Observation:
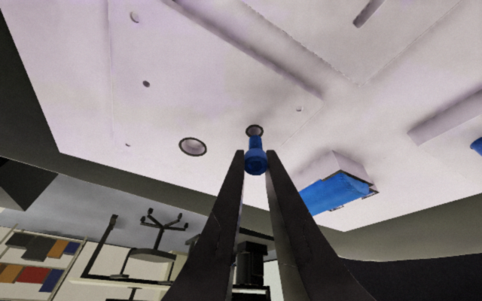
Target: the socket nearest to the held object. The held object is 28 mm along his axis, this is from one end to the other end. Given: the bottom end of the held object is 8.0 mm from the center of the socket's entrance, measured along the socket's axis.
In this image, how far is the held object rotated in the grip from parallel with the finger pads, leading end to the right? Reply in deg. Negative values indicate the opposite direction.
+3
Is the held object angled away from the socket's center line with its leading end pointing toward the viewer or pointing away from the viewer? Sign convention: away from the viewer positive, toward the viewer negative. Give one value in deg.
+16
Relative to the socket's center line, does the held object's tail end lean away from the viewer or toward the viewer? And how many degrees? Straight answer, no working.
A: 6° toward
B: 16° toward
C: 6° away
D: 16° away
B
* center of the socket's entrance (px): [254, 131]
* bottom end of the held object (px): [255, 140]
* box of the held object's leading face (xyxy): [248, 134, 261, 145]
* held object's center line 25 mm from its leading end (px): [255, 163]
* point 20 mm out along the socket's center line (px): [254, 154]
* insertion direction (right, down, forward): [0.04, -0.75, 0.66]
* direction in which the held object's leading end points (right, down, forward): [0.06, -0.53, 0.85]
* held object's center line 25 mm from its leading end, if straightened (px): [255, 172]
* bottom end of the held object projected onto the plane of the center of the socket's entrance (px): [255, 131]
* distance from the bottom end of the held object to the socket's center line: 0 mm
